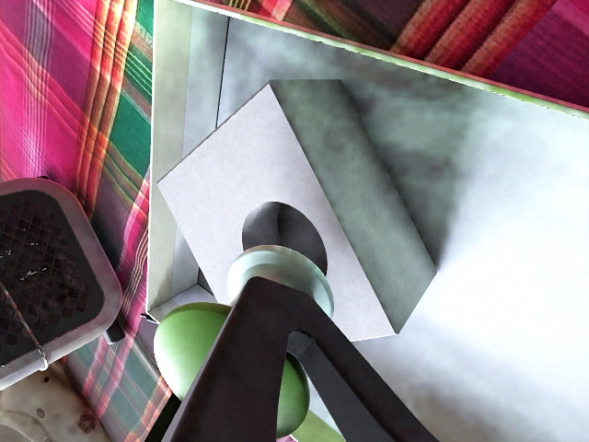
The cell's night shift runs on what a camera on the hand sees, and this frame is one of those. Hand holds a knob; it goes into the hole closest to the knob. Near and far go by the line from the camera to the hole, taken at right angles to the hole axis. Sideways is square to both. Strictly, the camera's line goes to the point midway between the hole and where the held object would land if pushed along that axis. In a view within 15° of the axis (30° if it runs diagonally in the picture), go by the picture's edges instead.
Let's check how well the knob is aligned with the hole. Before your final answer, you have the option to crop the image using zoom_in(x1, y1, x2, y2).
zoom_in(170, 190, 410, 430)
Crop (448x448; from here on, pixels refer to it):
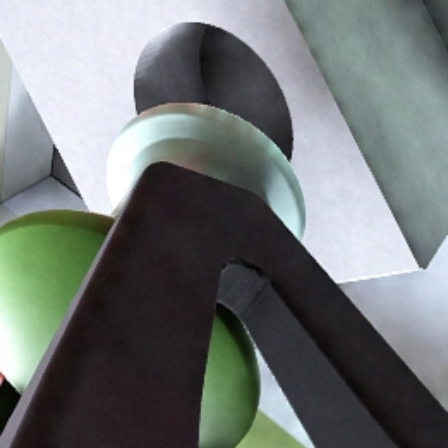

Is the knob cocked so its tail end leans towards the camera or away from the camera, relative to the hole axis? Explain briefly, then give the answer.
Leading end at (205, 193)
10 mm back along its center line: (177, 236)
If it were straight, that would be at (161, 227)
The difference has a component of 6.4 px towards the camera
At about 4.68 px/mm, that's 6.4 / 4.68 = 1.4 mm
Its tail end leans asin(1.4 / 10) = 8° that way, so its leading end points away from the camera
So: Towards

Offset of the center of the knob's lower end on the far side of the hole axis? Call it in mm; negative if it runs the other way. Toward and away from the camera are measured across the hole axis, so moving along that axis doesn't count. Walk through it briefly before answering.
Leading end at (205, 193), hole at (207, 116)
Gap along the axis ≈ 14.0 mm
Pushed straight in, it lands at (256, 154)
Its miss has a component of 18.7 px towards the camera
Scale that way ≈ 4.4 px/mm
Offset = 18.7 / 4.4 = 4.2 mm
So: -4.2

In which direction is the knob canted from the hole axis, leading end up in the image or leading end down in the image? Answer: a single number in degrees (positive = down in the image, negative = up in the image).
-13

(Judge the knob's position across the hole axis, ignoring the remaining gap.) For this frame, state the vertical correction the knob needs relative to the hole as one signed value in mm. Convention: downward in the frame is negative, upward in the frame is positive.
+9.7 mm
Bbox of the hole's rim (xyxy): [133, 22, 293, 205]
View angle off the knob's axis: 42 degrees
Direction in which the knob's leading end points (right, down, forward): [0.34, -0.40, 0.85]
